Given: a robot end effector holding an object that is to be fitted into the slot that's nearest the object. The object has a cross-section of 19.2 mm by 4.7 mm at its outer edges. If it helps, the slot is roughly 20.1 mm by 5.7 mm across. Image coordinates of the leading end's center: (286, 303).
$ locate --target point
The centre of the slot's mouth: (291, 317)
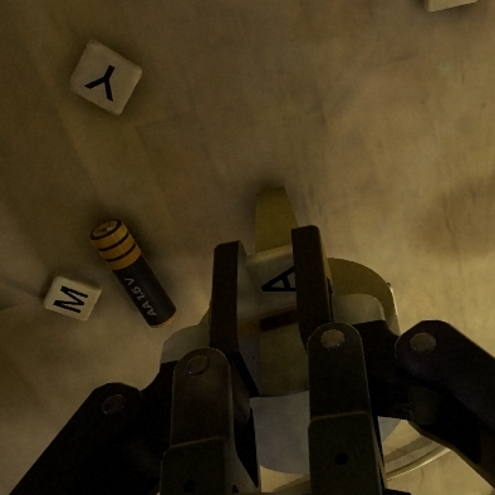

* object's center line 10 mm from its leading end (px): (278, 278)
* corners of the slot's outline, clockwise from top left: (257, 320), (322, 302), (325, 314), (258, 332)
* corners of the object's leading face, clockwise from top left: (254, 306), (315, 290), (318, 300), (255, 317)
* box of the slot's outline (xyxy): [257, 302, 325, 332]
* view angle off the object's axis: 48 degrees
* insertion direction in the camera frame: [0.22, 0.78, 0.59]
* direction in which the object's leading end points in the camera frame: [0.17, 0.72, 0.67]
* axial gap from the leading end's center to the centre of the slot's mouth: 3.1 mm
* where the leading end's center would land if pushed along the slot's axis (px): (288, 311)
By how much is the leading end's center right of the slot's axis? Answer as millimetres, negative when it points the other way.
0.0
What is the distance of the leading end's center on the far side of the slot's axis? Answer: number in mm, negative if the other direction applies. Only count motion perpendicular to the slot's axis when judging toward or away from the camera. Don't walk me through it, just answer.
3.1
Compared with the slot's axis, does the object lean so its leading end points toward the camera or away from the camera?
away
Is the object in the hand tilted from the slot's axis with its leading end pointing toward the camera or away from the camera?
away
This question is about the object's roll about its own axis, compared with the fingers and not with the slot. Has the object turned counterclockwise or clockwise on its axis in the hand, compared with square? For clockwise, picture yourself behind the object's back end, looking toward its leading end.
counterclockwise
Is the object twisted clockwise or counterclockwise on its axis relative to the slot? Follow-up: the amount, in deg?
1 degree counterclockwise
